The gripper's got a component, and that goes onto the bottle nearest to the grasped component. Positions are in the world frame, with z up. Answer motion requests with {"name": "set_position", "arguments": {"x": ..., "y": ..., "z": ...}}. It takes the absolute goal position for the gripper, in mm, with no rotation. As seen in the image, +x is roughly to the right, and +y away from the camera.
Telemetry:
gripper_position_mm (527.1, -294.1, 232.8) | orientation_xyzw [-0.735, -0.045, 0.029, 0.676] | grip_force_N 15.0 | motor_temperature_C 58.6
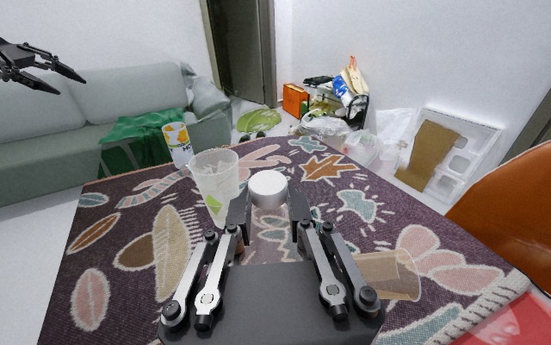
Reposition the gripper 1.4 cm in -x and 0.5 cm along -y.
{"name": "set_position", "arguments": {"x": 513.1, "y": -299.1, "z": 232.8}}
